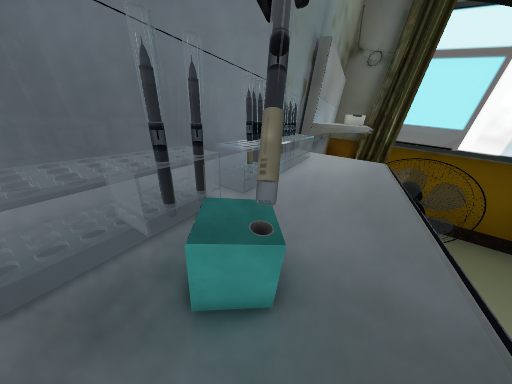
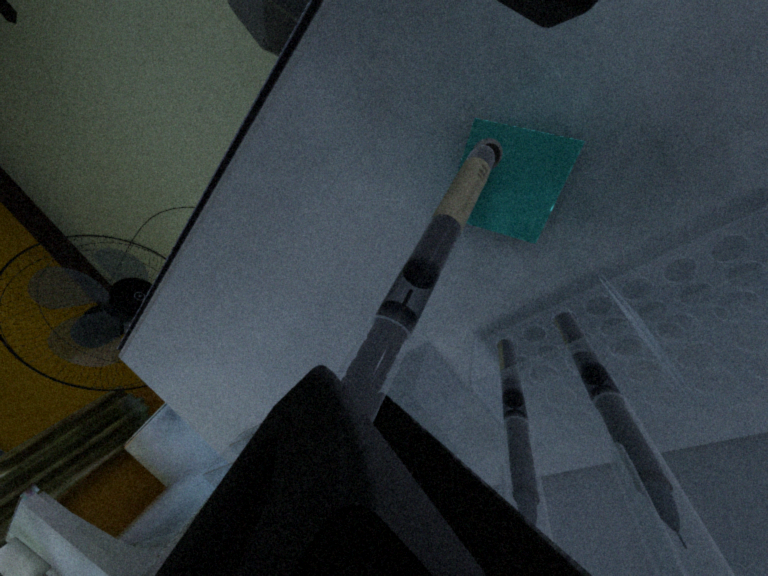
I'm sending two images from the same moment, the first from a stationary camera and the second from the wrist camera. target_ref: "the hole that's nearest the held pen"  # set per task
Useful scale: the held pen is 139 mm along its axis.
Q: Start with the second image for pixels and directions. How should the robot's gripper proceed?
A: Tilt the held pen's tail end 9° to the right and 28° toward the top of the picture, pivoting on its leading end. Move the held pen 1 mm to the right. Then guide it straight in.

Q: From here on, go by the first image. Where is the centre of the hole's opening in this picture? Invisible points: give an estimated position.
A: (261, 227)

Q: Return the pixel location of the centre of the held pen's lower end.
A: (265, 205)

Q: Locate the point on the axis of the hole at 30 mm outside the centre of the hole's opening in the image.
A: (269, 167)

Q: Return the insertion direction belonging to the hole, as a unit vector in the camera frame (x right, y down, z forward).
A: [-0.10, 0.90, 0.43]

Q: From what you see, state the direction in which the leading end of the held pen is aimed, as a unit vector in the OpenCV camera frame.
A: [-0.09, 0.99, -0.07]

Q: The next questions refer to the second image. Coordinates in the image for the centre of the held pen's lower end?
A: (483, 155)

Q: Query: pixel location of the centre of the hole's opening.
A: (486, 154)

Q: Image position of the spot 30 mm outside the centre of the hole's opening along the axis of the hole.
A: (482, 153)

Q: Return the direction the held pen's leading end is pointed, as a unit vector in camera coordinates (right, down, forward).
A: [0.44, -0.73, 0.52]

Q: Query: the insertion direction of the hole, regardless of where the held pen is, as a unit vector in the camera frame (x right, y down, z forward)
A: [0.34, -0.38, 0.86]

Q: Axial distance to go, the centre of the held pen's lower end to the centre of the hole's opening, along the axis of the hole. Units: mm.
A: 12 mm

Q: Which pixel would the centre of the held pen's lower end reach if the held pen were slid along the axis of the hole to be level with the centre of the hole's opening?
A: (484, 156)

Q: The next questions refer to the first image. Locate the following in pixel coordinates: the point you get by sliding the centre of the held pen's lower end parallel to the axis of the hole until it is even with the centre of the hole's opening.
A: (262, 226)
